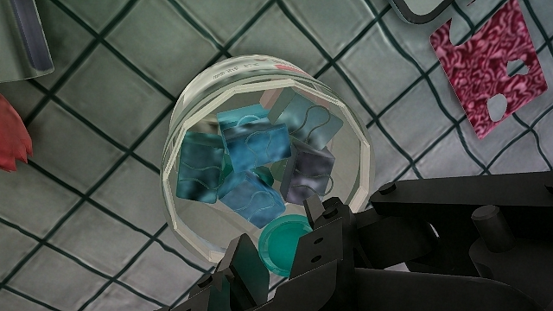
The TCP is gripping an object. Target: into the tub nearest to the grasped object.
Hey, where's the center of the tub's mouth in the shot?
(273, 187)
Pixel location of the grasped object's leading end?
(291, 242)
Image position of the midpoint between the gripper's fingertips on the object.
(286, 241)
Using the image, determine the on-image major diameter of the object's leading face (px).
67 px
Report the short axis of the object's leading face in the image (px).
57 px
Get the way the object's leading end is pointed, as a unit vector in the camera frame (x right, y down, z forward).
[-0.10, -0.31, 0.94]
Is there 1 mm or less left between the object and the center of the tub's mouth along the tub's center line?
no
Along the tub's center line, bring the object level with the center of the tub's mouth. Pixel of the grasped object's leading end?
(283, 224)
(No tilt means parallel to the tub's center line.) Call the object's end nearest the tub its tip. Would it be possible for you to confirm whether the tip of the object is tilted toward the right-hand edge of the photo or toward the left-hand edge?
It is tilted toward the right-hand edge.
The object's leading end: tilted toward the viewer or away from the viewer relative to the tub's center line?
away
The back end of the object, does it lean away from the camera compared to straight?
No
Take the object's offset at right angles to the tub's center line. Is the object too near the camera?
No
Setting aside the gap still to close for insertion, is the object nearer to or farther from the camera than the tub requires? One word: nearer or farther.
farther
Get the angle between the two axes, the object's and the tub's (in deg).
9°
